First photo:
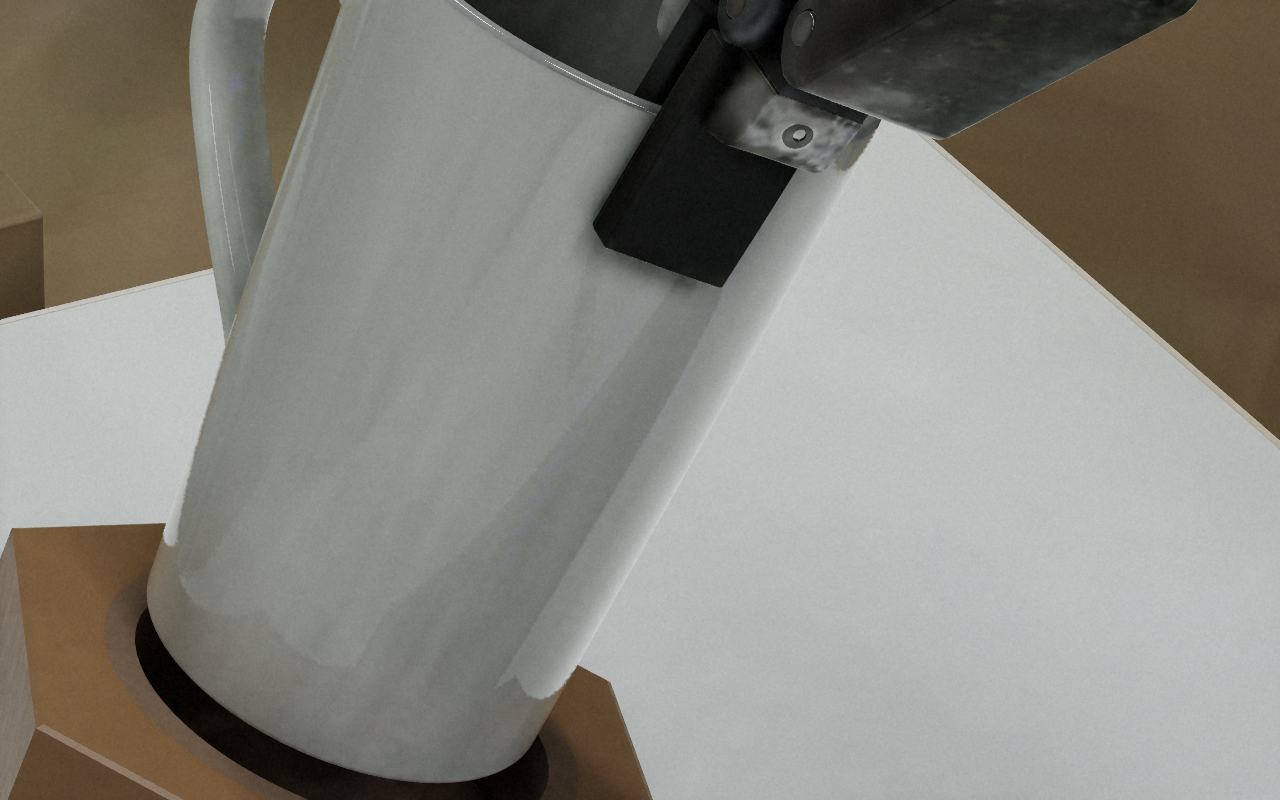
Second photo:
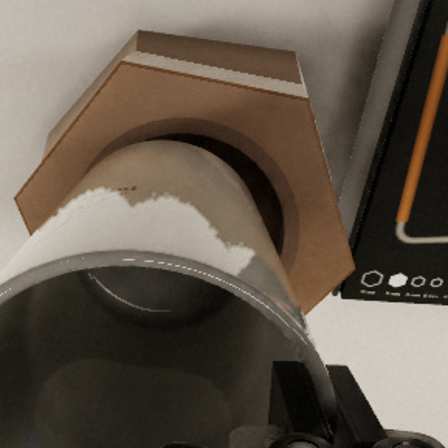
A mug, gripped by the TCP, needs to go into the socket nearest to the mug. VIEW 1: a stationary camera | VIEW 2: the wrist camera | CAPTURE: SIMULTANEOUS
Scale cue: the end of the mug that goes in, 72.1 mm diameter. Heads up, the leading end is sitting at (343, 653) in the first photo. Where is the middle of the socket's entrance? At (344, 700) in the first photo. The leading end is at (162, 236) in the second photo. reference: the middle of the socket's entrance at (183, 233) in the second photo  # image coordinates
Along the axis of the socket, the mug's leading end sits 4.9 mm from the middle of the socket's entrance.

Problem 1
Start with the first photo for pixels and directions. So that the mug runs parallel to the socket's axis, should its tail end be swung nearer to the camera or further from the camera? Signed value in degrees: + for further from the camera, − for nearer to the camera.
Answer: +3
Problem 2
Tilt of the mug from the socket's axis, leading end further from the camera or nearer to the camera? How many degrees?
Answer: further, 3°
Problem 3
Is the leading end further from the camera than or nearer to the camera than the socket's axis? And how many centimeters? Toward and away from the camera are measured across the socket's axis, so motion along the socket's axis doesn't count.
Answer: further, 0.63 cm
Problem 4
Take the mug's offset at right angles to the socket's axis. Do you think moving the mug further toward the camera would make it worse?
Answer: No
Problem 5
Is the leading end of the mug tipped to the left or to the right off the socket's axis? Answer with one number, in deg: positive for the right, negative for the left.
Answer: -1
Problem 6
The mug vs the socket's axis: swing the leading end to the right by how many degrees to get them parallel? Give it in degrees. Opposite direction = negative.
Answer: +1
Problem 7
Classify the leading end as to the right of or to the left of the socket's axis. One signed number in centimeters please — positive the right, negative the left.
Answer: -0.31
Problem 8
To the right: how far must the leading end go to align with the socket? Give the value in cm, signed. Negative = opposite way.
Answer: +0.31
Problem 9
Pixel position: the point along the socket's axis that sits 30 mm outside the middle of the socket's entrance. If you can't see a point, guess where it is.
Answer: (408, 549)
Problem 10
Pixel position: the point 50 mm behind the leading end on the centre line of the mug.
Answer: (453, 407)
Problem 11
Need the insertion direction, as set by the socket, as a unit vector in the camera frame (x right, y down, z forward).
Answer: [-0.38, 0.85, 0.36]
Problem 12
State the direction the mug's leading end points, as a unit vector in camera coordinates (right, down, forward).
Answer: [-0.39, 0.82, 0.42]
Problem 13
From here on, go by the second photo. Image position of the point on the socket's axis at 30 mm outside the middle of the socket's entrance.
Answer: (175, 263)
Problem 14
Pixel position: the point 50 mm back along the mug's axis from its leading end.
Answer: (154, 292)
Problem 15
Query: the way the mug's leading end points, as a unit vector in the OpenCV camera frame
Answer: [0.05, -0.42, 0.91]
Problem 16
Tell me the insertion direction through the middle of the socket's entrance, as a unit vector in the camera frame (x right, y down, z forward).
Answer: [0.11, -0.41, 0.91]
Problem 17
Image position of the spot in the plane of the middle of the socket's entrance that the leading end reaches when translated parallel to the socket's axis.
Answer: (164, 232)
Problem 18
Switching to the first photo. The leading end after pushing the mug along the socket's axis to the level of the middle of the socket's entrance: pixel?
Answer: (333, 677)
